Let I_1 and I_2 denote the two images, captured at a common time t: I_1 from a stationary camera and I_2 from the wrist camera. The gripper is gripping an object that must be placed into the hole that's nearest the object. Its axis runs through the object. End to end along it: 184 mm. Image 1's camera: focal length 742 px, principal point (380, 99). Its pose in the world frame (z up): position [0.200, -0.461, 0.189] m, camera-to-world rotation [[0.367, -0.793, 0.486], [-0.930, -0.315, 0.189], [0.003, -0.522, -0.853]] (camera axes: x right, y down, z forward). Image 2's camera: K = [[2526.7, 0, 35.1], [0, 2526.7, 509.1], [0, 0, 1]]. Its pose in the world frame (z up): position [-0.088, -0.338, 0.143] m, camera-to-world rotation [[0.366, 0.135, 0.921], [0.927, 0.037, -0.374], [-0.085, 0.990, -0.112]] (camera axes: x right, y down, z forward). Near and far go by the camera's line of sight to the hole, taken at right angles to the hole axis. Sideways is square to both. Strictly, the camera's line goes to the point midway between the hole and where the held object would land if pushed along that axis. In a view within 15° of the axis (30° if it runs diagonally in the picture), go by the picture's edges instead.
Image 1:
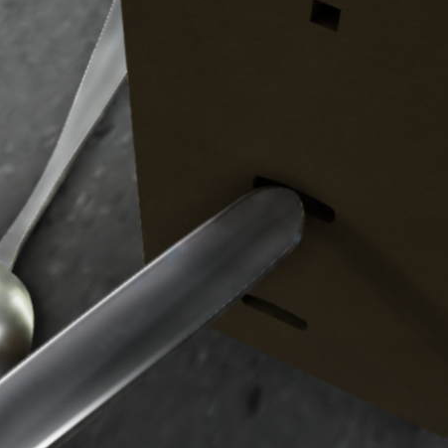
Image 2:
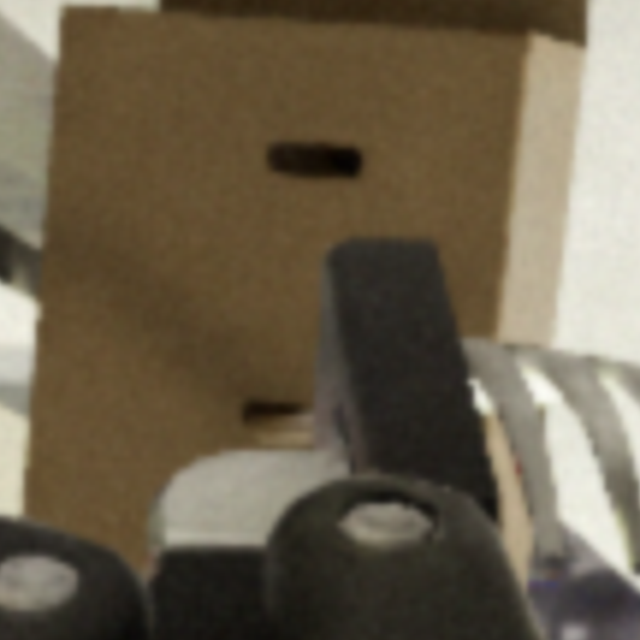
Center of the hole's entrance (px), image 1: (293, 198)
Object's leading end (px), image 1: (296, 196)
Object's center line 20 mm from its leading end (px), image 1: (178, 292)
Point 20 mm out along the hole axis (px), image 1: (223, 315)
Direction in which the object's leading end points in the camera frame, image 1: [0.70, -0.55, 0.46]
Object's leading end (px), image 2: (280, 438)
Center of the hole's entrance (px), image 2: (289, 421)
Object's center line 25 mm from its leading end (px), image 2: (302, 431)
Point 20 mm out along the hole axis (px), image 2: (244, 434)
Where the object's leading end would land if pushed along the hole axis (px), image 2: (282, 437)
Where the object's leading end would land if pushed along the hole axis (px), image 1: (299, 190)
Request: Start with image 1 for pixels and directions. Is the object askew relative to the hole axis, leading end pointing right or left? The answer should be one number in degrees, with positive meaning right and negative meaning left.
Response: 19
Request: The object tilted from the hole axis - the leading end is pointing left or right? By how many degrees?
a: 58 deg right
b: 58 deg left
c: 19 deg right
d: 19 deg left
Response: c
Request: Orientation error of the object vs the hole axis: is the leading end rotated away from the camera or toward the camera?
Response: Toward
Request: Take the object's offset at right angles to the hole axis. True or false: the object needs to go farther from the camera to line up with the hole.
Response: True
